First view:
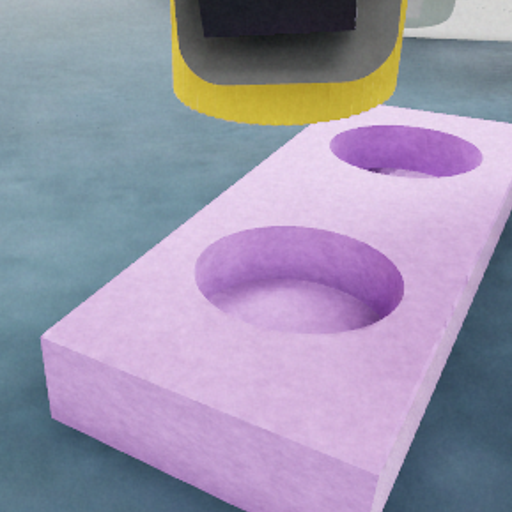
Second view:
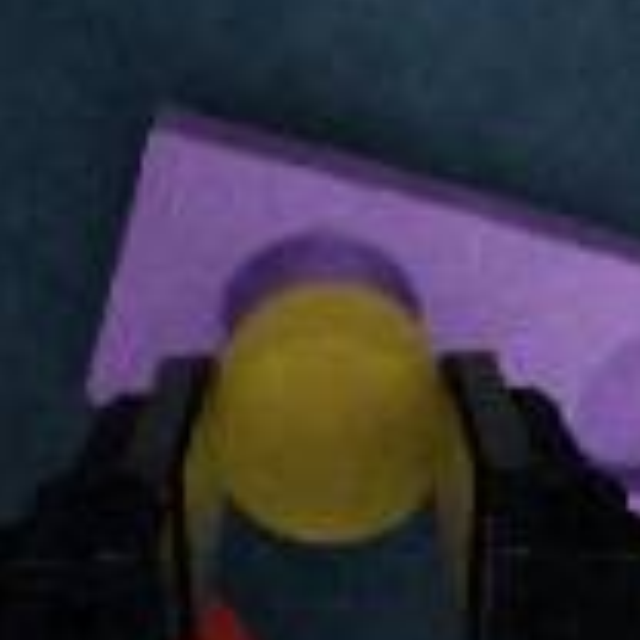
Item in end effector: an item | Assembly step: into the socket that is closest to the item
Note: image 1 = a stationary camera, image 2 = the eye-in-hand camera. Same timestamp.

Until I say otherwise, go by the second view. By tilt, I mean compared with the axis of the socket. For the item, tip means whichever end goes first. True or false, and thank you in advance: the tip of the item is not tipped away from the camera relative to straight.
False

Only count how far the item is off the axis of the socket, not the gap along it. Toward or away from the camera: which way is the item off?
Toward the camera

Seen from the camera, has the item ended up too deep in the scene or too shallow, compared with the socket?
Too shallow
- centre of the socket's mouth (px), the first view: (296,273)
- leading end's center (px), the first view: (281,84)
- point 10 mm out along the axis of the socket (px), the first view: (302,216)
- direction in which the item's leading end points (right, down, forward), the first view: [0.07, 0.81, 0.58]
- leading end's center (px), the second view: (330,383)
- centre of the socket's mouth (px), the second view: (319,327)
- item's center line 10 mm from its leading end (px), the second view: (329,416)
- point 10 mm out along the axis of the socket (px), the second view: (322,353)
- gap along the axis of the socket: 30 mm
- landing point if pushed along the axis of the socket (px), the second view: (320,300)
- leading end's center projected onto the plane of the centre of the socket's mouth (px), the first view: (266,268)
